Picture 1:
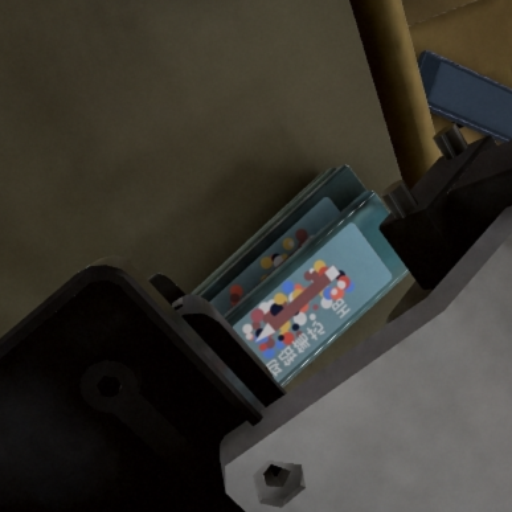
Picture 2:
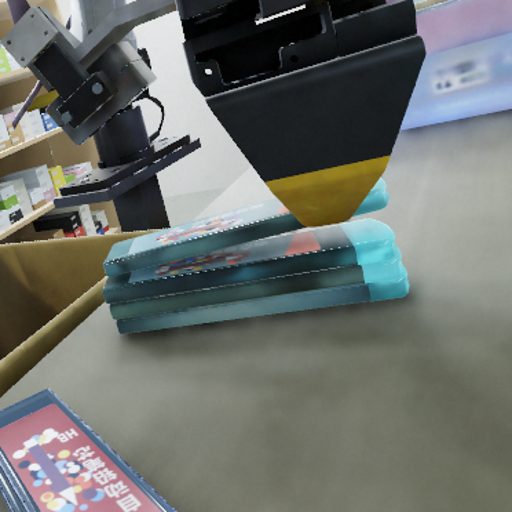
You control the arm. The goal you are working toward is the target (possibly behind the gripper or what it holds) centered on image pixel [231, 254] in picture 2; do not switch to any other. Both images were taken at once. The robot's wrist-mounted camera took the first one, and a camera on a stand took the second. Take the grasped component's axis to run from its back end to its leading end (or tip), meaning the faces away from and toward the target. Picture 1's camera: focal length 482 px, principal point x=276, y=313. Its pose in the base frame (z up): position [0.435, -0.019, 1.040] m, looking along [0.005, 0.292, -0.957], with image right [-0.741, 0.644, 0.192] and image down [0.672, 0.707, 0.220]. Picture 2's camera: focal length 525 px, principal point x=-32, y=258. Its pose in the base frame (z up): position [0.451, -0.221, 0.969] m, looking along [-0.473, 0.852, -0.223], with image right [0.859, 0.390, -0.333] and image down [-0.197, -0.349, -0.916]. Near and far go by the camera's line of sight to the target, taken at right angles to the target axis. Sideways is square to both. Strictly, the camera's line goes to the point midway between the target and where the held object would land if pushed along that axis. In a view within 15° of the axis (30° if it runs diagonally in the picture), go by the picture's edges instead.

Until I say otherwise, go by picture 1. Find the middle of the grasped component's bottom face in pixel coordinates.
x=266, y=335
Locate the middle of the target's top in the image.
x=252, y=309
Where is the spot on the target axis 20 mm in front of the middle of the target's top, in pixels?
x=262, y=323
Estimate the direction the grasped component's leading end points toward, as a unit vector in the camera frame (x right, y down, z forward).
[-0.25, -0.16, 0.96]
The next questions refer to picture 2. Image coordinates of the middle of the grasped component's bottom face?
x=233, y=236
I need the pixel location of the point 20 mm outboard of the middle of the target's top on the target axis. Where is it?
x=221, y=212
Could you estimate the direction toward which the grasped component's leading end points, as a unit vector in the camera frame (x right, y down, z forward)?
[0.40, 0.90, 0.19]
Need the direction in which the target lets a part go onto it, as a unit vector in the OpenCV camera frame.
[0.33, 0.92, 0.22]
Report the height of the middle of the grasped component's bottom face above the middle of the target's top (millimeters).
6 mm
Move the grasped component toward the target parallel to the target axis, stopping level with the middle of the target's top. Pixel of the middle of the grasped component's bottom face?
x=236, y=247
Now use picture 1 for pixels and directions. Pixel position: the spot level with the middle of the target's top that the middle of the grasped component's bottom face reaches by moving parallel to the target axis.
x=263, y=330
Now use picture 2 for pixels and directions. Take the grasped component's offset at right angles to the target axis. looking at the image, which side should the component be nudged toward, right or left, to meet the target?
left
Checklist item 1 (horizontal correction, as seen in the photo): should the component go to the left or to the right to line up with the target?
Left
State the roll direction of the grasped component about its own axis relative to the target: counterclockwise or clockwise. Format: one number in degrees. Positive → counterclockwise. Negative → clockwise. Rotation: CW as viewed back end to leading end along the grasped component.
-2
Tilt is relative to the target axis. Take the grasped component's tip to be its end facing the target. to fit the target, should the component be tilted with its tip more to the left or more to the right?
left
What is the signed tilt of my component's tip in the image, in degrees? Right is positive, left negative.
5°
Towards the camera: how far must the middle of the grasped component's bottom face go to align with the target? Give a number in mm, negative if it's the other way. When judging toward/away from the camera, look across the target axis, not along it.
8
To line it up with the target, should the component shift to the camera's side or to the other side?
the camera's side
